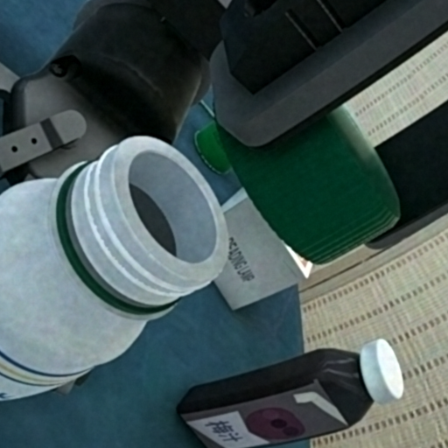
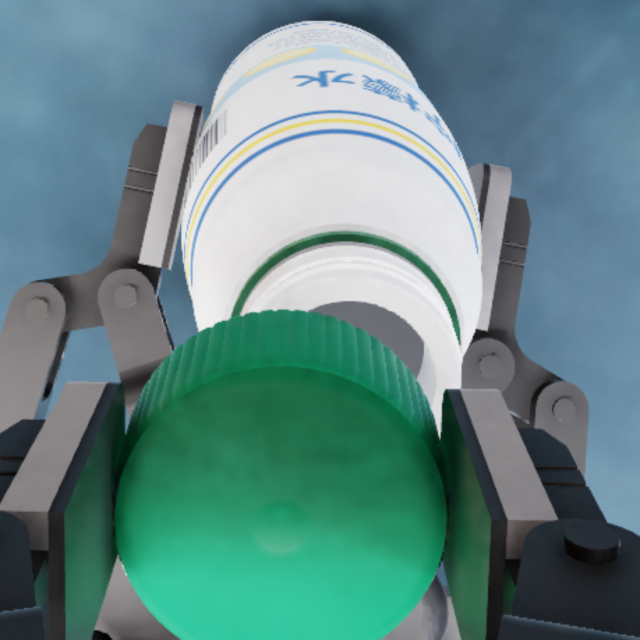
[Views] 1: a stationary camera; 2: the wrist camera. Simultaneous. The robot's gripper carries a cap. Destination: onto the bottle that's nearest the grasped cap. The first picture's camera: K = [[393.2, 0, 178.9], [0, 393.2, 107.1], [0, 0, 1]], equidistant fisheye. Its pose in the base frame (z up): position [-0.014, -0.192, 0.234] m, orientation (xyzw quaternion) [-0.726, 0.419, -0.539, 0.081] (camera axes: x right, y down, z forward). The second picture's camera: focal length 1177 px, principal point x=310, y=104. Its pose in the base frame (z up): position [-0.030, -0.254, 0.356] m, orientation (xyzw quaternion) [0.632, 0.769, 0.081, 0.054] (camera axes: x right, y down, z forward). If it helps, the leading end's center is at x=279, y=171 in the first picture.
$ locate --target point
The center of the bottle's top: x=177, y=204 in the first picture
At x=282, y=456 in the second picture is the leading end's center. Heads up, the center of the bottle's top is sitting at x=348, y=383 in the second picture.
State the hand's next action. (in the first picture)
Move the cap 6 mm up in the image and 8 mm toward the camera. Then push it straight on.
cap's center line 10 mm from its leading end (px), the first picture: x=320, y=144
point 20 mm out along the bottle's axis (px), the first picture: x=255, y=153
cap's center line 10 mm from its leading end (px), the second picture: x=281, y=494
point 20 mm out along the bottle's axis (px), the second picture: x=356, y=447
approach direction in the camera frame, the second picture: [-0.02, -0.19, 0.98]
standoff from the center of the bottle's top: 20 mm
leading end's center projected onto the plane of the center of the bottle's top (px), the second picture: x=283, y=392
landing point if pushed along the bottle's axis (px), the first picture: x=207, y=215
